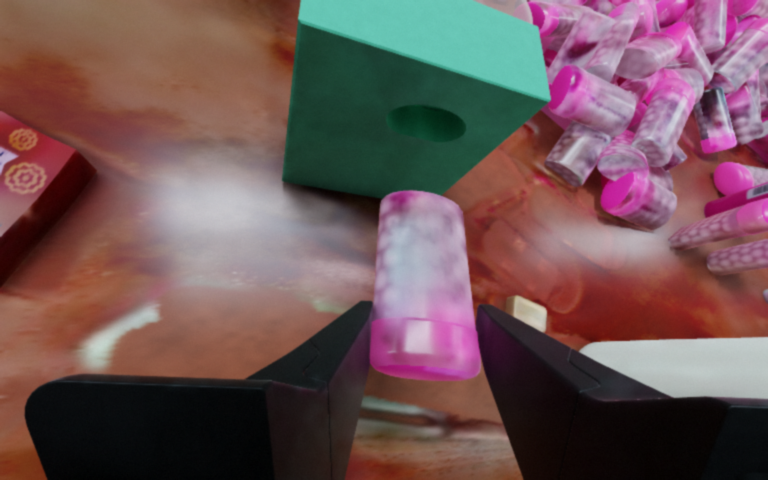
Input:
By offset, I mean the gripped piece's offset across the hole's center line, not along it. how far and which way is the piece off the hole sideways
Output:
2.5 mm left

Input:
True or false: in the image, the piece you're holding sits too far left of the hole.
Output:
True

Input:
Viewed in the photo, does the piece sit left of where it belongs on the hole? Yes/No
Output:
Yes

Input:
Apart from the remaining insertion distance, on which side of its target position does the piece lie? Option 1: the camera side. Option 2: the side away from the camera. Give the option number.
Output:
2

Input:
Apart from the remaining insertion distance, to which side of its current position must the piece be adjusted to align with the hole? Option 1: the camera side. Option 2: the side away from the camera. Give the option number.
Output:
1

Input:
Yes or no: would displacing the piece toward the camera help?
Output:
Yes

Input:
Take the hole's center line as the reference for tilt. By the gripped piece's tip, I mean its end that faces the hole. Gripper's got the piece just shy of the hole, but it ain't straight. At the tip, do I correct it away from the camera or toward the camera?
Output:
Toward

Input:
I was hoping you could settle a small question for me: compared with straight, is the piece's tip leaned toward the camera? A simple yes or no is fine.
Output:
No

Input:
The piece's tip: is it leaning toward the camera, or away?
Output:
away
